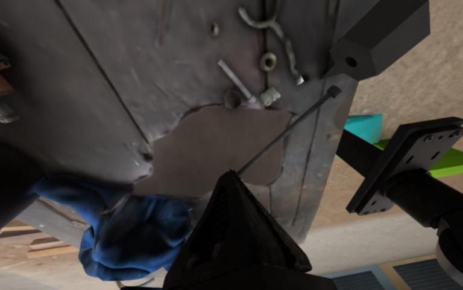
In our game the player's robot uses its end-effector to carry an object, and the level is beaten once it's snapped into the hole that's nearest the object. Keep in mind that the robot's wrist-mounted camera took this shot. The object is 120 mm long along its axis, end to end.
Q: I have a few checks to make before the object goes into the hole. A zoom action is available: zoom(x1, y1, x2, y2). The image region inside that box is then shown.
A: zoom(280, 40, 410, 170)
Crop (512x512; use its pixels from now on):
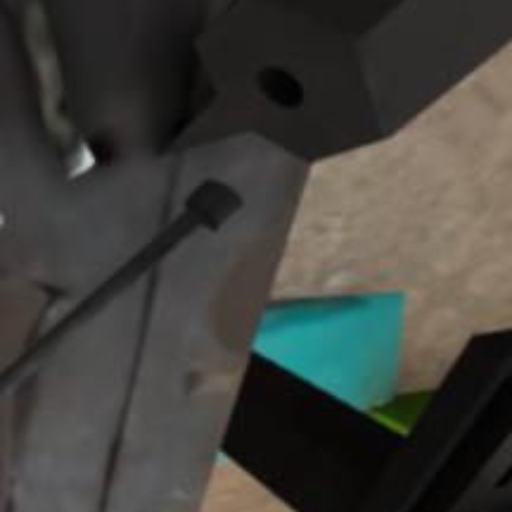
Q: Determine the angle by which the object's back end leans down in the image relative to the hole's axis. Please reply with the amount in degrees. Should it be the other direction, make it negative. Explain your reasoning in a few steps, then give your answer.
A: Leading end at (224,192)
30 mm back along its center line: (75,324)
If it were straight, that would be at (72,321)
The difference has a component of 4.2 px down in the image
At about 5.53 px/mm, that's 4.2 / 5.53 = 0.8 mm
Its back end leans asin(0.8 / 30) = 2° that way, so its leading end points up in the image
Final answer: +2
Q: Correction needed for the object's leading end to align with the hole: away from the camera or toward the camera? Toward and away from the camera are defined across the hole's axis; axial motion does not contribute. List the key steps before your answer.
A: Leading end at (224,192), hole at (279,87)
Gap along the axis ≈ 16.4 mm
Pushed straight in, it lands at (323,108)
Its miss has a component of 12.3 px toward the camera
Scale that way ≈ 4.15 px/mm
Offset = 12.3 / 4.15 = 3.0 mm
Final answer: away
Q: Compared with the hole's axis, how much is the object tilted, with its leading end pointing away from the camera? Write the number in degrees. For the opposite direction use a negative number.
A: +1
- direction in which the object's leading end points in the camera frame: [0.67, -0.68, -0.32]
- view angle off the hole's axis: 64°
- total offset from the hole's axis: 7.6 mm
